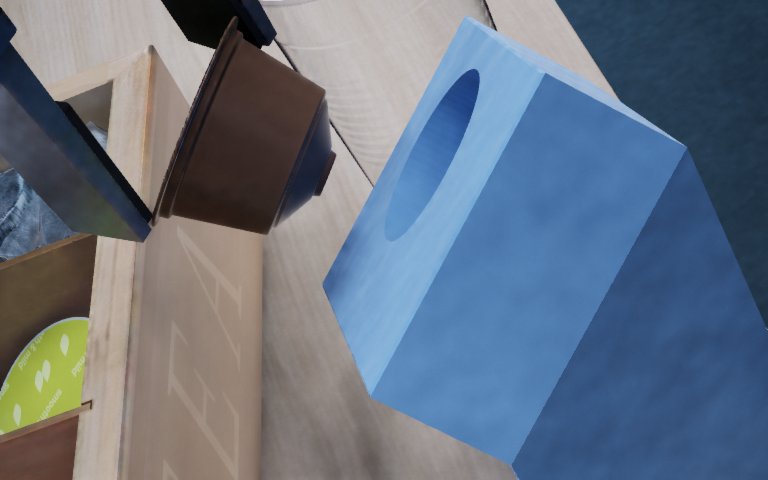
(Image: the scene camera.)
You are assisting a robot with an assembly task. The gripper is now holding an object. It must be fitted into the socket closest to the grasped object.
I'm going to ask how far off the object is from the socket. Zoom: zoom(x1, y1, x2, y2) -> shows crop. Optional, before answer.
zoom(130, 10, 560, 440)
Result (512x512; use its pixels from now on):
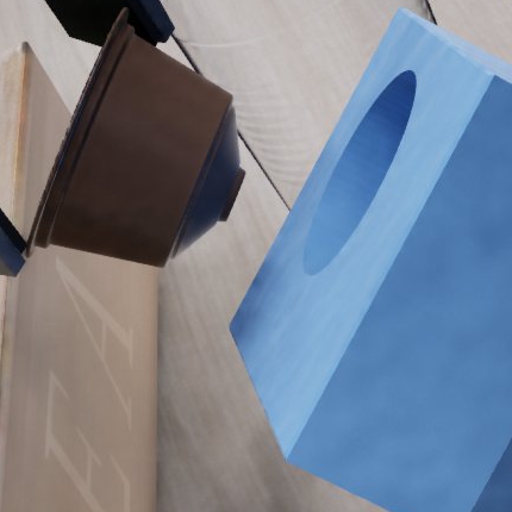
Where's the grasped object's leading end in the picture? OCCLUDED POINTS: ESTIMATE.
(236, 197)
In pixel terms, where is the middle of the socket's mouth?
(358, 172)
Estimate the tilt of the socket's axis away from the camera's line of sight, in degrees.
77.8 degrees
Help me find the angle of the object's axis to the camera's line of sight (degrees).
89.6 degrees
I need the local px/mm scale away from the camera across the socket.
1.1
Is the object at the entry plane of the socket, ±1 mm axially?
no
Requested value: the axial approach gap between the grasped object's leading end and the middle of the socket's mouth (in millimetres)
14.5 mm
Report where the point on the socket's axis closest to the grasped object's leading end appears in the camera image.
(293, 139)
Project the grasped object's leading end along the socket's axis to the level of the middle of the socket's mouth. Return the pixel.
(299, 228)
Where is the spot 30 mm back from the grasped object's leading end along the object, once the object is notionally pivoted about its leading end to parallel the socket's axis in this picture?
(104, 130)
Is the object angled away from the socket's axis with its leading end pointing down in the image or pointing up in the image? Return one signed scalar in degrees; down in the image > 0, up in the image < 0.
-4.9
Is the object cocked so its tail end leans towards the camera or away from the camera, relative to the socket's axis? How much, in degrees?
away, 9.7 degrees
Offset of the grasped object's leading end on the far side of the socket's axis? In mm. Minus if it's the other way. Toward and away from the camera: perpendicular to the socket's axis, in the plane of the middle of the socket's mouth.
26.7
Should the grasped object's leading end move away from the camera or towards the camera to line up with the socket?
towards
